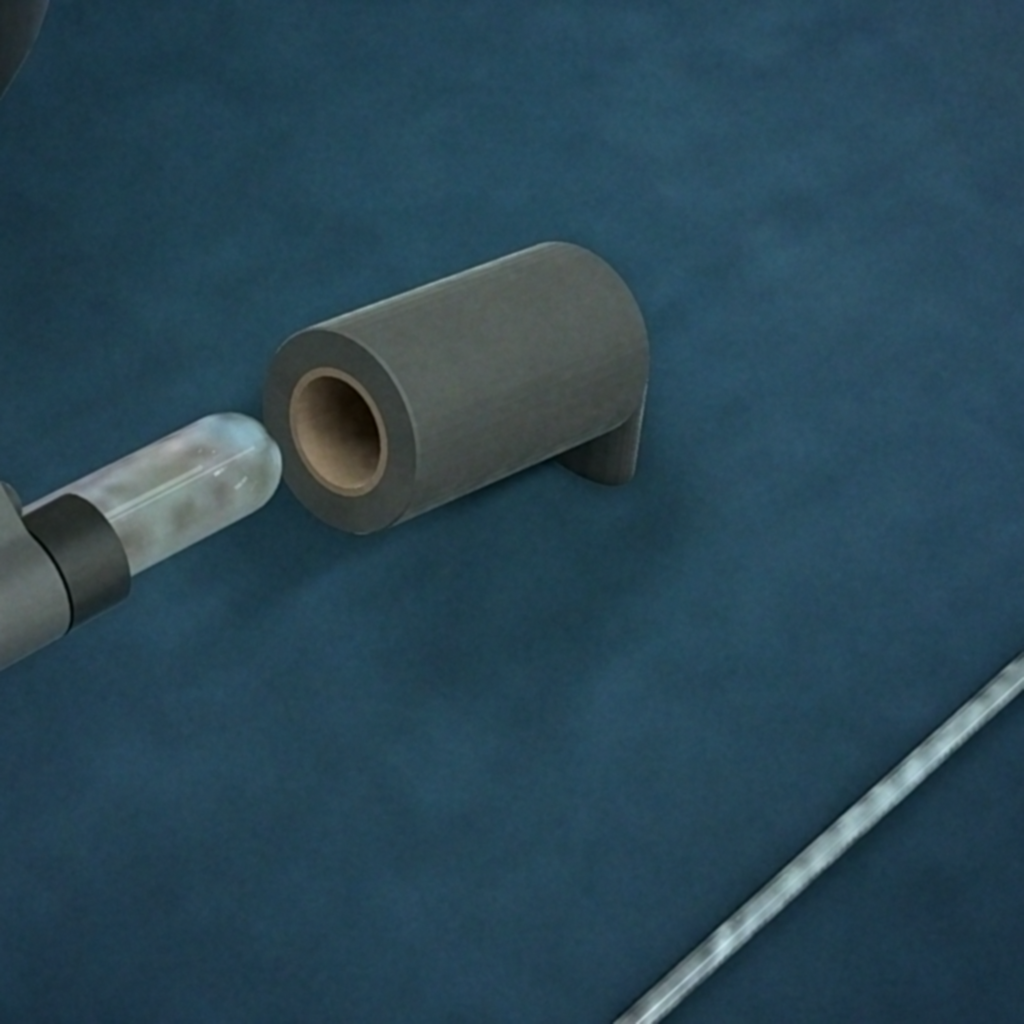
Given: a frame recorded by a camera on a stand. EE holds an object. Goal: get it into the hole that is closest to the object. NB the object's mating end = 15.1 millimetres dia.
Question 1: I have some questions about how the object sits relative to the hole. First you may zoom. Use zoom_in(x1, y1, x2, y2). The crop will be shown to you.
zoom_in(0, 220, 450, 670)
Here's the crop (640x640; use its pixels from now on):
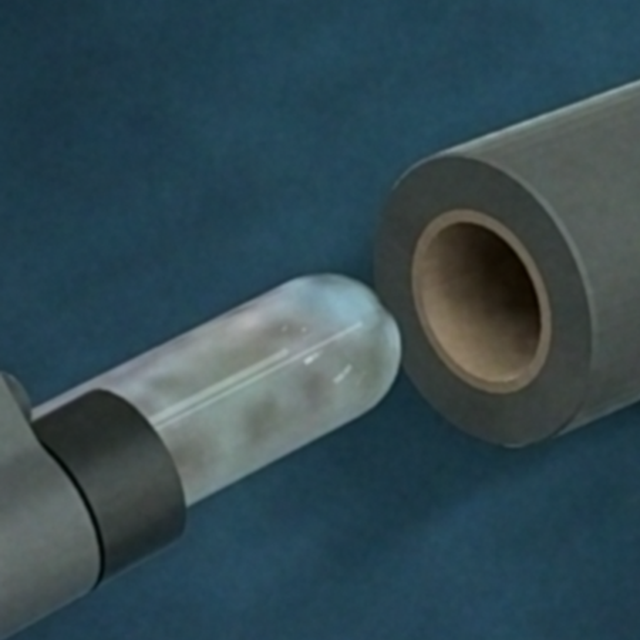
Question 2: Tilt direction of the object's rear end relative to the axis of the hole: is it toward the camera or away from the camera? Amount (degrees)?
7.2 degrees away
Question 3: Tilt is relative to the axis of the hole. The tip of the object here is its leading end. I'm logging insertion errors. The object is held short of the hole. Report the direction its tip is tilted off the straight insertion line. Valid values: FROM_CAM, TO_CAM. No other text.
TO_CAM
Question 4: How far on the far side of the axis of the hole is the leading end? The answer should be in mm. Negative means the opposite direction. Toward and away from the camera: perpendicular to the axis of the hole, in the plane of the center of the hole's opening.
1.5
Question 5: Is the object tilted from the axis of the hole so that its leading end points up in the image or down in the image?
up
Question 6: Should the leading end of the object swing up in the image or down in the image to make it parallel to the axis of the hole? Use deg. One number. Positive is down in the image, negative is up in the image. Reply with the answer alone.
4.6
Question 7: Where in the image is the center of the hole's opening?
[480, 301]
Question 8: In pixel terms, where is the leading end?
[380, 319]
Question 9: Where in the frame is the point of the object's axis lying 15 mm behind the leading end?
[269, 377]
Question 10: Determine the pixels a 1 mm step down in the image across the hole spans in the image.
9.7
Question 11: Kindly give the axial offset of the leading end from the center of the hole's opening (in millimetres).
12.3
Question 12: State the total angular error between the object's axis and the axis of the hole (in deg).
8.6
